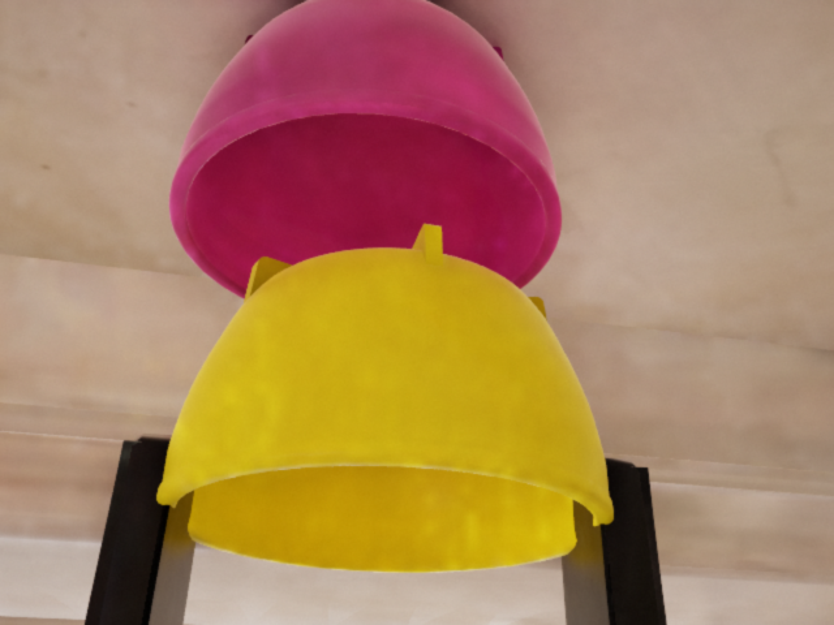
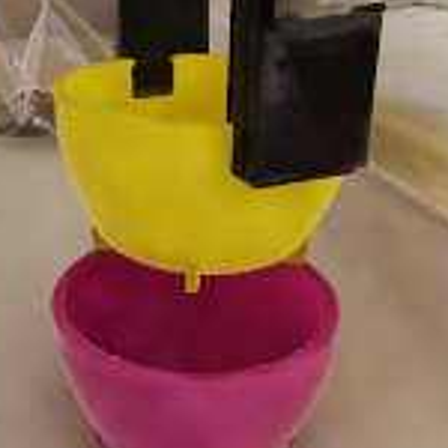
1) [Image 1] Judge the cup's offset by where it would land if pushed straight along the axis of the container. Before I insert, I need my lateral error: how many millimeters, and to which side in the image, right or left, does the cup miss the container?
4 mm, right

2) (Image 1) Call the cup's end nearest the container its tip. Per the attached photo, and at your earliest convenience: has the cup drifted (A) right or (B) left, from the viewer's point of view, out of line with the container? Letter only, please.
A

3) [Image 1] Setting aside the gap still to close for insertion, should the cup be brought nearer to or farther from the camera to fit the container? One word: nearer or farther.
nearer
